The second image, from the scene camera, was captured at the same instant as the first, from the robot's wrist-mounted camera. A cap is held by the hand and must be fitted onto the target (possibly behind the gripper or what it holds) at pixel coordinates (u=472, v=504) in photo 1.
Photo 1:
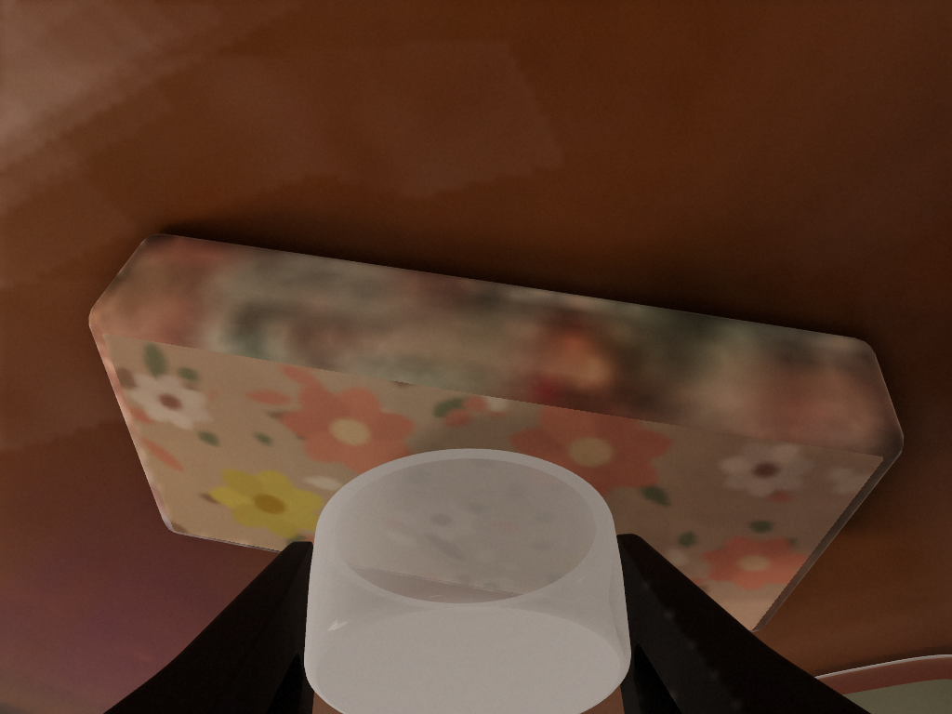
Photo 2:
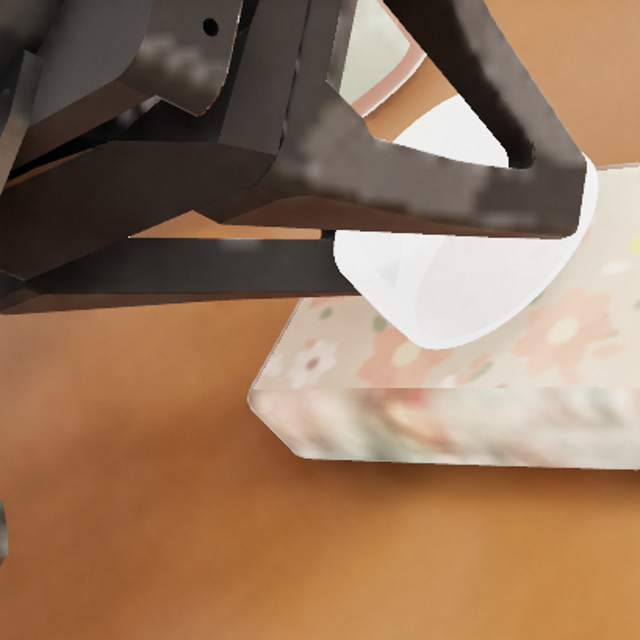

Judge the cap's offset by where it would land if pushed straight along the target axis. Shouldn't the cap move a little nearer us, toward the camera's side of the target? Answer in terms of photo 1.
Yes

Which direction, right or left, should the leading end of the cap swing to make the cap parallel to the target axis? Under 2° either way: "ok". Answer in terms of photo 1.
right

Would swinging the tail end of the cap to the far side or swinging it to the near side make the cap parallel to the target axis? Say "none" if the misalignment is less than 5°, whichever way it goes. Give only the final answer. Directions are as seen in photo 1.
none

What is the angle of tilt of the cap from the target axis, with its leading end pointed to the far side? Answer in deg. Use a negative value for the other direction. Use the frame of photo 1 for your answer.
1
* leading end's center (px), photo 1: (465, 539)
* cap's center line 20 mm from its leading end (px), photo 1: (468, 673)
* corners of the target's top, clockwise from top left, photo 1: (87, 326), (905, 450), (759, 638), (171, 542)
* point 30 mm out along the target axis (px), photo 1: (439, 709)
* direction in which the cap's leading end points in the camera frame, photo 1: [-0.03, -0.70, 0.72]
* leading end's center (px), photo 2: (498, 250)
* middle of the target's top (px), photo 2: (505, 277)
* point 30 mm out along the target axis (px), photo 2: (413, 166)
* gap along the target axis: 4.5 mm
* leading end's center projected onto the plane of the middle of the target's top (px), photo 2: (512, 267)
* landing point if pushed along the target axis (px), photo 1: (469, 513)
